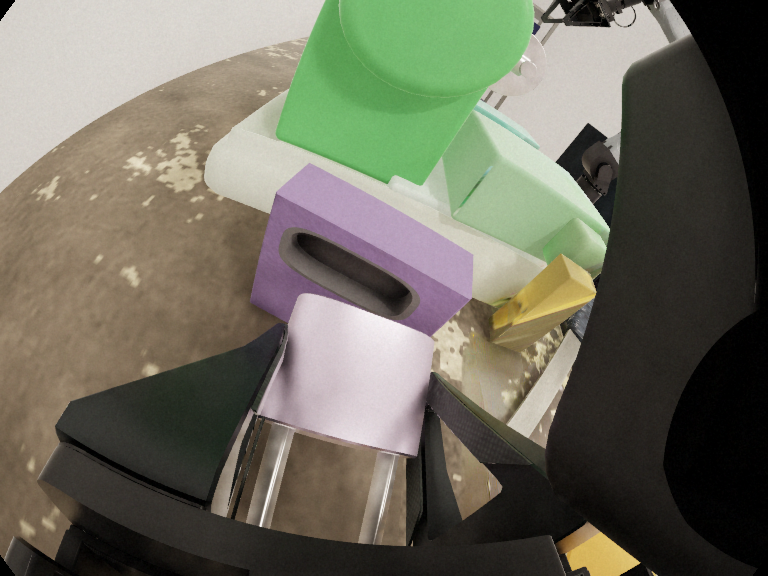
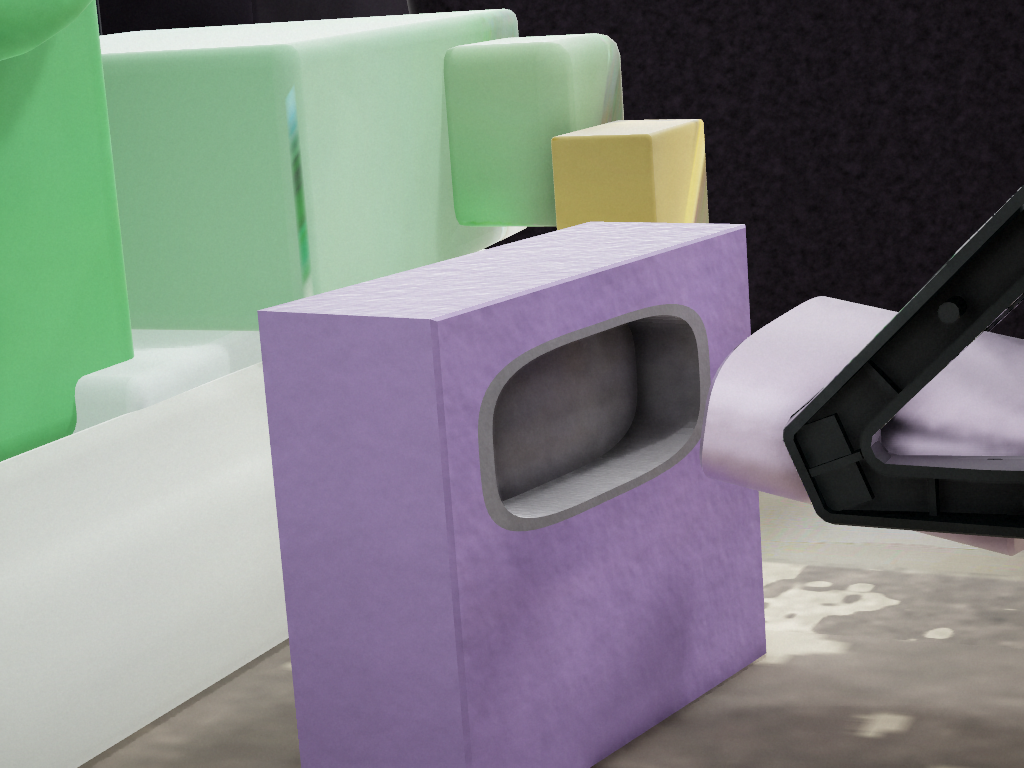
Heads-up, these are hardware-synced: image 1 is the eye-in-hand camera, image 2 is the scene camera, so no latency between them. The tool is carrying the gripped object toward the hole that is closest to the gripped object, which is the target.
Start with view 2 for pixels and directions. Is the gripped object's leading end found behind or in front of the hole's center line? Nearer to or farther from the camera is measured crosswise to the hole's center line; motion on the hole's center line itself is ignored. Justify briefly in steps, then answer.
View 2: leading end at [761, 380], hole at [604, 412]
View 1: leading end at [366, 321], hole at [347, 276]
Let g be the gap along the axis, d the offset away from view 2's camera, and s the offset downward in view 2
s ≈ -6.2 mm
In view 2 it looks 22.7 mm out along the axis: 0.85 g + 0.53 d + 0.01 s = 22.7
In view 1 it looks 13.7 mm across the axis (right is positive): 0.96 d - 0.29 s = 13.7
Solving: g = 19.0 mm, d = 12.4 mm
So: behind
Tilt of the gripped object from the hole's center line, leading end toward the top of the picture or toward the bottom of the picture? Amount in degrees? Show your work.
Leading end at [761, 380]
30 mm back along its center line: [959, 427]
If it were straight, that would be at [952, 392]
The difference has a component of 34.3 px toward the bottom of the picture
At about 7.12 px/mm, that's 34.3 / 7.12 = 4.8 mm
Its tail end leans asin(4.8 / 30) = 9° that way, so its leading end points toward the top of the picture
So: up, 9°
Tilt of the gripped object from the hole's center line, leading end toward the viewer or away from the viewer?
toward
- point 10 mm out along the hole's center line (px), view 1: [339, 292]
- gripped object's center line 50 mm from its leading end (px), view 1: [334, 457]
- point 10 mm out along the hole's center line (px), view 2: [662, 416]
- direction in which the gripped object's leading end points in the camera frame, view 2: [-0.89, -0.22, 0.40]
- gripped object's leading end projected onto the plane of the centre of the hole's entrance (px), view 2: [650, 373]
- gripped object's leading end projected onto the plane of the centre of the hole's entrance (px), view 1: [379, 287]
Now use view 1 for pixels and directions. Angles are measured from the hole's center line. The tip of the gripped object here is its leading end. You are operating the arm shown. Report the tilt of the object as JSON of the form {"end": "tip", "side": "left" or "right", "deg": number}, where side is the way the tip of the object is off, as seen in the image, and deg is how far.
{"end": "tip", "side": "left", "deg": 7}
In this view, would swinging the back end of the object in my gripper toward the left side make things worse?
No
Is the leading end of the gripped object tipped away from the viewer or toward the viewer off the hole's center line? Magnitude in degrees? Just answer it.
toward, 13°
